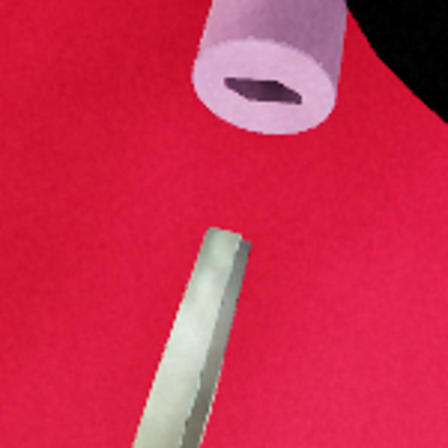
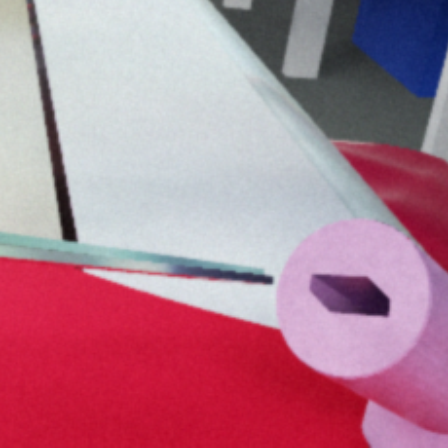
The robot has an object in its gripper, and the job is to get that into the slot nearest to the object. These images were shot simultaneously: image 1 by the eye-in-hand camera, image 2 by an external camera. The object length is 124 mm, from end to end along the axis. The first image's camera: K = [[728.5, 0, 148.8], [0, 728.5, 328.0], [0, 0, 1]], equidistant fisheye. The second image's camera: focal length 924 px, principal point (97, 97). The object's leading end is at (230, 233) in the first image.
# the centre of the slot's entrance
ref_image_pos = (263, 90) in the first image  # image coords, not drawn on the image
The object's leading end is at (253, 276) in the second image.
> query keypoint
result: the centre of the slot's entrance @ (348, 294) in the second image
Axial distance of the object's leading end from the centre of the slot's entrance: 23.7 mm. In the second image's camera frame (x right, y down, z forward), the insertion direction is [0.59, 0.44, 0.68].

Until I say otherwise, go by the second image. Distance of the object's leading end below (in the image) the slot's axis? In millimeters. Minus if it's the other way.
4.3

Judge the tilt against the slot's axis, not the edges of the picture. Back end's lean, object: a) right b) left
b

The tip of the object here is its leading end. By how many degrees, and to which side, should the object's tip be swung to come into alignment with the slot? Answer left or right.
10 degrees, left

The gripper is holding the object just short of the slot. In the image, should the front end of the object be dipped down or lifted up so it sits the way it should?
down
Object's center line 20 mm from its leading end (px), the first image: (192, 362)
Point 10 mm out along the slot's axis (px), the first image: (252, 140)
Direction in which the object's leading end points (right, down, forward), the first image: [0.29, -0.95, 0.07]
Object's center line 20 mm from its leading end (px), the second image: (141, 263)
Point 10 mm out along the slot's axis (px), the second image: (317, 272)
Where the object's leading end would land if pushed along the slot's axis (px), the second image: (335, 328)
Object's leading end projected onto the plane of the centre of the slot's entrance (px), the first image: (258, 109)

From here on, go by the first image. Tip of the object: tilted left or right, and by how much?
Right by 4°
